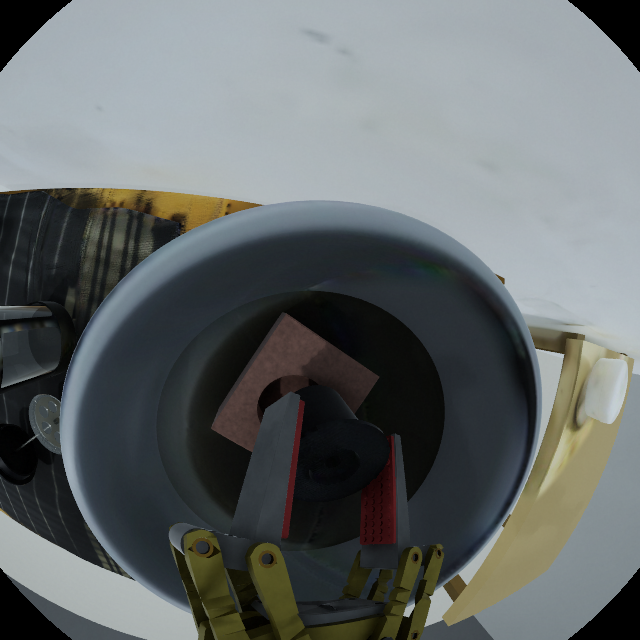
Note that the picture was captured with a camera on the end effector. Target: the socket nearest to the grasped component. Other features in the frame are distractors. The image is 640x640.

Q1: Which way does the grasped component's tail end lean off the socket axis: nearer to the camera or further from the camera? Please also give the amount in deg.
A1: Further, 15°

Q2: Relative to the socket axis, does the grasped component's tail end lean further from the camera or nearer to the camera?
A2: Further
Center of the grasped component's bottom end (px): (313, 411)
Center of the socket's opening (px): (293, 409)
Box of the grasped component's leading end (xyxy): [281, 384, 343, 435]
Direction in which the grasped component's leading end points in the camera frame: [-0.24, -0.30, 0.92]
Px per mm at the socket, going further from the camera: 1.6
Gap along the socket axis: 7 mm
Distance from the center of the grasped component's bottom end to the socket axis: 11 mm
